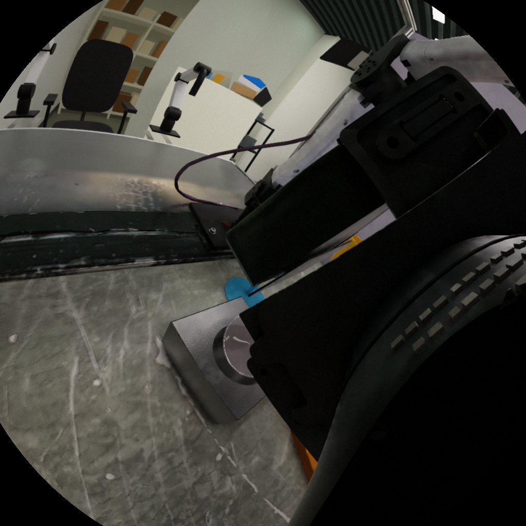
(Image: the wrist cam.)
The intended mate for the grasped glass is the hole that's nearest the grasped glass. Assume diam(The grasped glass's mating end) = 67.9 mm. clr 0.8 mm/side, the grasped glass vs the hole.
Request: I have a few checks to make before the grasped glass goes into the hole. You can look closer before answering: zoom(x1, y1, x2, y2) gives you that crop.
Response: zoom(150, 310, 280, 440)
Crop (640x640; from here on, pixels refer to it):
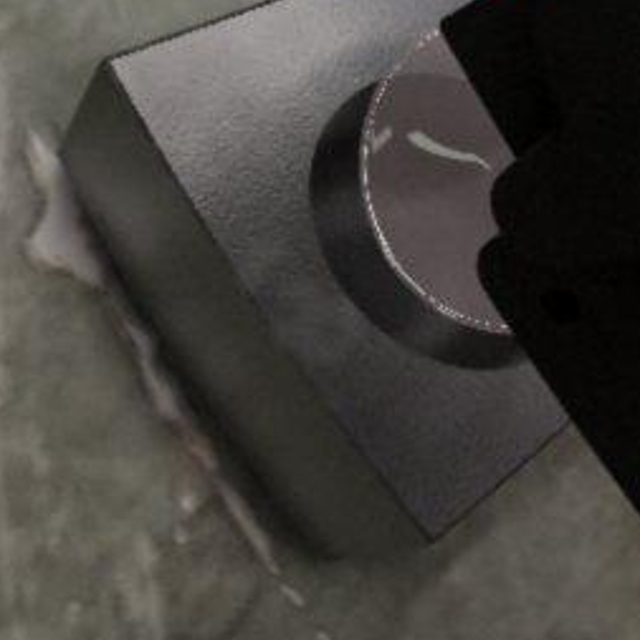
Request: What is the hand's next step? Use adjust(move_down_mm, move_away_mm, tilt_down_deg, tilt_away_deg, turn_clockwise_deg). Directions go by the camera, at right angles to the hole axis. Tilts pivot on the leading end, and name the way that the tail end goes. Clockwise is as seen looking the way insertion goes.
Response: adjust(0.8, -4.9, -13, 16, 0)
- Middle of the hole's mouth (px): (462, 214)
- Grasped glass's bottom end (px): (516, 170)
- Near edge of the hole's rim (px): (348, 297)
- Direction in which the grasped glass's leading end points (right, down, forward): [-0.50, 0.41, 0.76]
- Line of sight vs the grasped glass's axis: 28 deg
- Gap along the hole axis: 17 mm
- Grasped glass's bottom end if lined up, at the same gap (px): (504, 184)
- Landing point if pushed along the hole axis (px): (474, 201)
